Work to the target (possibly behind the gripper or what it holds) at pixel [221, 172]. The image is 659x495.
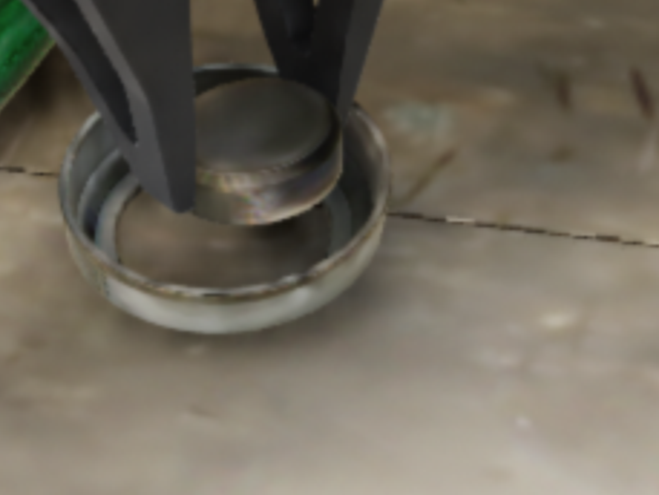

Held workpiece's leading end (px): (253, 172)
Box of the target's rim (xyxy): [68, 68, 382, 287]
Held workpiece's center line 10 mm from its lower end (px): (250, 129)
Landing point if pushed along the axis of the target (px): (253, 199)
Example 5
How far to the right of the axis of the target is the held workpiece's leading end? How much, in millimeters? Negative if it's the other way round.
+6
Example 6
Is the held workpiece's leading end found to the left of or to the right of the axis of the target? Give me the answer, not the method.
Right
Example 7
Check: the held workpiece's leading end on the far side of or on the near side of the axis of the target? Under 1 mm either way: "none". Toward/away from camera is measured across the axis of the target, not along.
Near side
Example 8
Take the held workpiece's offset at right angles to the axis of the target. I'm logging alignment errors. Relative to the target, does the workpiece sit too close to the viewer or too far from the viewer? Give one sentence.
It sits too close to the viewer.
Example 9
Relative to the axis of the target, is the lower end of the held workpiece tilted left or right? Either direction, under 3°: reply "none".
Right
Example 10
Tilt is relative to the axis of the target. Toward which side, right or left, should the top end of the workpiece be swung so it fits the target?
right
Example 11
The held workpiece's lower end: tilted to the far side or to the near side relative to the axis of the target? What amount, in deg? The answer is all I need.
7° to the near side
